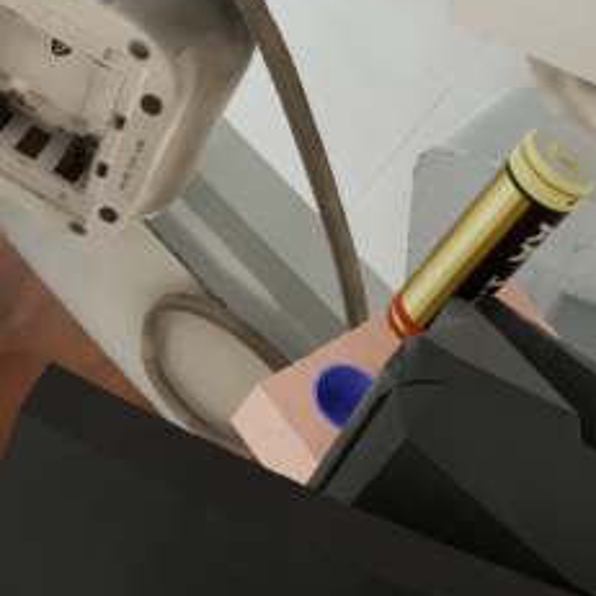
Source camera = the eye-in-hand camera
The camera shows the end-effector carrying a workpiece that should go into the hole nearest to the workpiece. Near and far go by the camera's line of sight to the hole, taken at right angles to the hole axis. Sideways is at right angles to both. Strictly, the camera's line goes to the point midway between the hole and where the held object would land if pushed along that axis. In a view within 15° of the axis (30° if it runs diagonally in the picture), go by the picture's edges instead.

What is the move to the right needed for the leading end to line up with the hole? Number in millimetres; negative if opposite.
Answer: 0.0

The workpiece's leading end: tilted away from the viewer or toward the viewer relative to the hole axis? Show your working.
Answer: Leading end at (415, 326)
50 mm back along its center line: (568, 151)
If it were straight, that would be at (560, 170)
The difference has a component of 21.3 px away from the viewer
At about 3.41 px/mm, that's 21.3 / 3.41 = 6.2 mm
Its rear end leans asin(6.2 / 50) = 7° that way, so its leading end points toward the viewer
=> Toward

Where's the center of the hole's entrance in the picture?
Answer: (349, 397)

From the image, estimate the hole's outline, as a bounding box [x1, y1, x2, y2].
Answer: [316, 366, 380, 428]

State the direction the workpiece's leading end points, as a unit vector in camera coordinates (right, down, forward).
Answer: [-0.53, 0.65, 0.55]

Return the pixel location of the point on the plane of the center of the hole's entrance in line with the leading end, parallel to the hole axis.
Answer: (353, 393)
